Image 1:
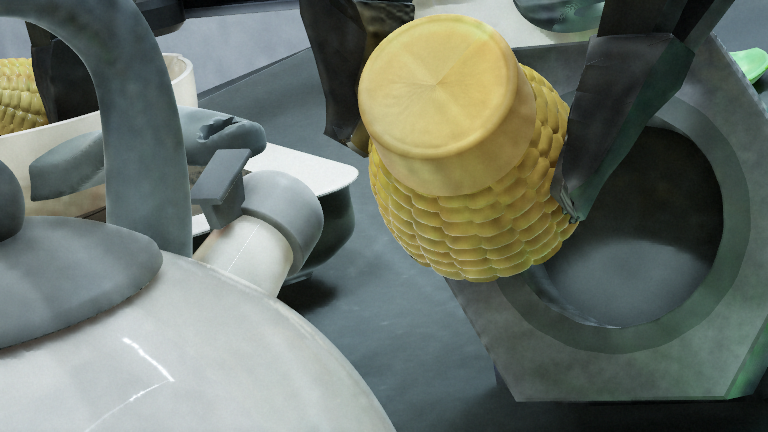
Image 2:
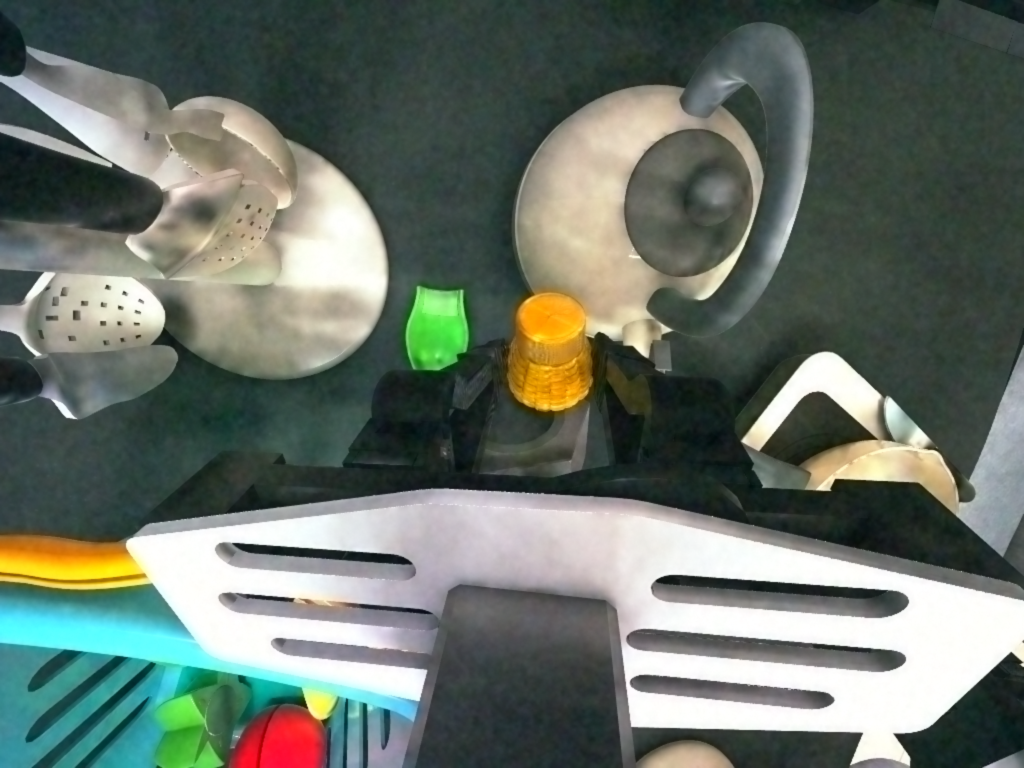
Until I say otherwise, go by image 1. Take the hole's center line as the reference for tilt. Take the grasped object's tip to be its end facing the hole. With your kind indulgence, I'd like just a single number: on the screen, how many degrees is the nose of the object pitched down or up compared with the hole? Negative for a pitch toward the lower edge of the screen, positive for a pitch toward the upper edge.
-18°

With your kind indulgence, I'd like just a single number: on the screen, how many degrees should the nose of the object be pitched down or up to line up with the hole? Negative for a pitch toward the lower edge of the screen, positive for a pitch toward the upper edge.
+18°

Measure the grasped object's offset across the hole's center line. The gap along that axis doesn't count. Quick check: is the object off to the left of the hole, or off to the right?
It's off to the left.

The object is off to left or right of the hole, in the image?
Left

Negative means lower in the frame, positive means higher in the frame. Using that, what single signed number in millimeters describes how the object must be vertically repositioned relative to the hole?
-4.6 mm

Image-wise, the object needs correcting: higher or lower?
Lower

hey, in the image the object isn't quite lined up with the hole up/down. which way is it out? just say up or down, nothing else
up

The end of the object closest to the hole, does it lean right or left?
It leans left.

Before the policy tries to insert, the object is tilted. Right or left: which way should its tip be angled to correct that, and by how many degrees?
Right, 4 degrees

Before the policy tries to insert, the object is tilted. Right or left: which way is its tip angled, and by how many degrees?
Left, 4 degrees
